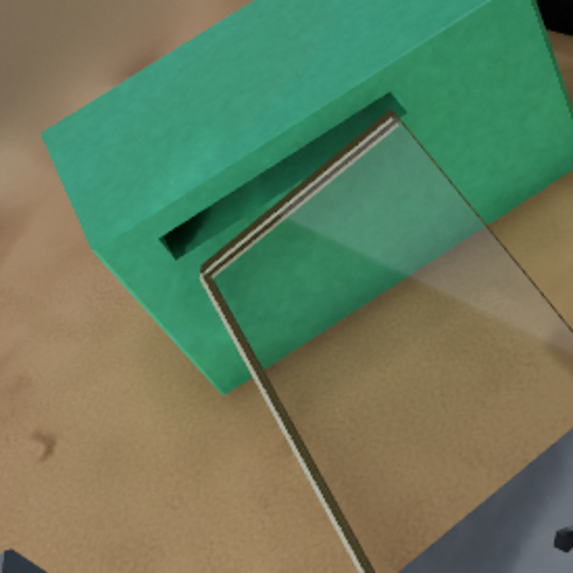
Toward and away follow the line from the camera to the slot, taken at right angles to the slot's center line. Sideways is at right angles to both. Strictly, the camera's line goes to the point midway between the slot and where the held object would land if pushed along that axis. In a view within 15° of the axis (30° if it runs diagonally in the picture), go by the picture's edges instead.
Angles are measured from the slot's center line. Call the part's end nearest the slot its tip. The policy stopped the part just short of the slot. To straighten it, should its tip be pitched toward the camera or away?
Its tip should be pitched away from the camera.
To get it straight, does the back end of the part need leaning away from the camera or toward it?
Toward the camera
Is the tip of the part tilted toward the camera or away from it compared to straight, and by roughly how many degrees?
Toward the camera, 6°
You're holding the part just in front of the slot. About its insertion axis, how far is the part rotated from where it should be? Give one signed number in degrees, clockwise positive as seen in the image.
-11°
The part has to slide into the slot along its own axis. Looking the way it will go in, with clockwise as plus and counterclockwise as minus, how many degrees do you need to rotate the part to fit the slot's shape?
+11°
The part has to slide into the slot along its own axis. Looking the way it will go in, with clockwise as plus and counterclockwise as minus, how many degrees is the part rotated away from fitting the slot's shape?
-11°
